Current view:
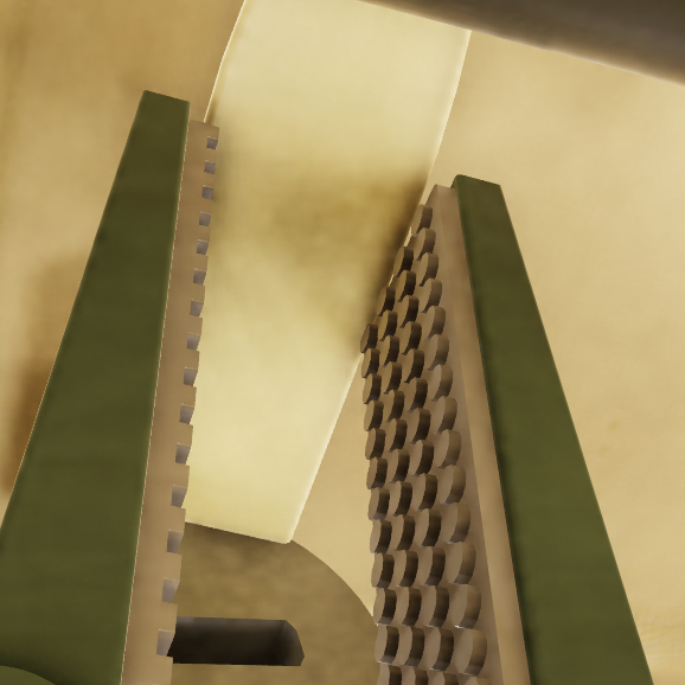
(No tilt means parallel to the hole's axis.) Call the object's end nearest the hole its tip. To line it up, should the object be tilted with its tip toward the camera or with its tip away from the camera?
Tilt it 2.6° with its tip away from the camera.
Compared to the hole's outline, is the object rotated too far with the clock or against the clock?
with
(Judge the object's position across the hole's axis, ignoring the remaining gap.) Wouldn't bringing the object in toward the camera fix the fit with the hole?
Yes
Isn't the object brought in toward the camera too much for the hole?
No
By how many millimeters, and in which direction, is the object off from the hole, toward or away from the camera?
17.5 mm away from the camera
